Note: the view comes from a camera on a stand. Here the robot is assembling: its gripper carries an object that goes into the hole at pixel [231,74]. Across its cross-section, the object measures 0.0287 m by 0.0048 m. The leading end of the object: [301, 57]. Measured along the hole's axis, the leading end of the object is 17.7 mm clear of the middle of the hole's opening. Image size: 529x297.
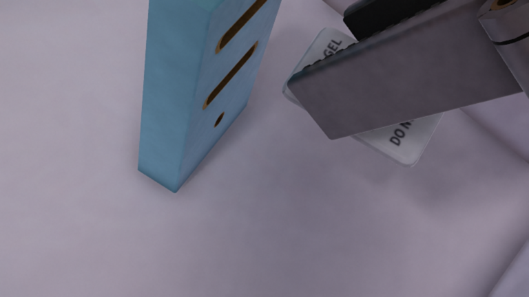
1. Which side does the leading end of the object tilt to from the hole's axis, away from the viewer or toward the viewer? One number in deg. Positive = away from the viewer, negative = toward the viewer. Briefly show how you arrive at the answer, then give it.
If it were straight, the object would be seen about 82° from end-on
It's seen about 82° from end-on
Its rear end leans 82 - 82 = 0°
Final answer: 0
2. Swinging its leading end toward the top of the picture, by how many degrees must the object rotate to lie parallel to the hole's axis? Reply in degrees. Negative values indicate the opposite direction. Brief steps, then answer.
Leading end at [301, 57]
30 mm back along its center line: [387, 107]
If it were straight, that would be at [387, 108]
The difference has a component of 1.2 px toward the top of the picture
At about 3.41 px/mm, that's 1.2 / 3.41 = 0.4 mm
Its rear end leans asin(0.4 / 30) = 1° that way, so its leading end points toward the bottom of the picture
Final answer: 1
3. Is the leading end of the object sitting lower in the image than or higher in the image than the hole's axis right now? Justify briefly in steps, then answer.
Leading end at [301, 57], hole at [231, 74]
Gap along the axis ≈ 17.7 mm
Pushed straight in, it lands at [252, 27]
Its miss has a component of 50.0 px toward the top of the picture
Scale that way ≈ 3.2 px/mm
Offset = 50.0 / 3.2 = 15.6 mm
Final answer: higher
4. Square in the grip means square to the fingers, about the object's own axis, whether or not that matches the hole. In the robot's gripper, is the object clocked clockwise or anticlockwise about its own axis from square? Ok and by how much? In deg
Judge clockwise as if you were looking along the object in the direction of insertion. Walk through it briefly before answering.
Across its leading end, its midline runs from [278, 90] to [322, 25]
Square in the fingers, that would run from [281, 83] to [319, 33]
So it's rolled about 17° anticlockwise
Final answer: anticlockwise, 17°
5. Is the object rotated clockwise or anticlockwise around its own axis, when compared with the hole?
anticlockwise
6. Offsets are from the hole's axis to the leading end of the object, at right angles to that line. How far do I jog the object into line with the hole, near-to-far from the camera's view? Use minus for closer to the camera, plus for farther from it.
+7.6 mm
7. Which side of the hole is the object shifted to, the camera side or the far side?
The camera side, 7.6 mm.
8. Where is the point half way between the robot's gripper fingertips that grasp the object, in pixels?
[346, 67]
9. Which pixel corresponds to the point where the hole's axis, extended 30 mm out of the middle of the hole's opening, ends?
[310, 122]
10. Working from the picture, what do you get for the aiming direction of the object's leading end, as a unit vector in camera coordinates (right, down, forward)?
[-0.85, -0.52, 0.11]
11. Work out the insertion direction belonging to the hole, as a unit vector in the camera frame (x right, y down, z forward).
[-0.84, -0.53, 0.11]
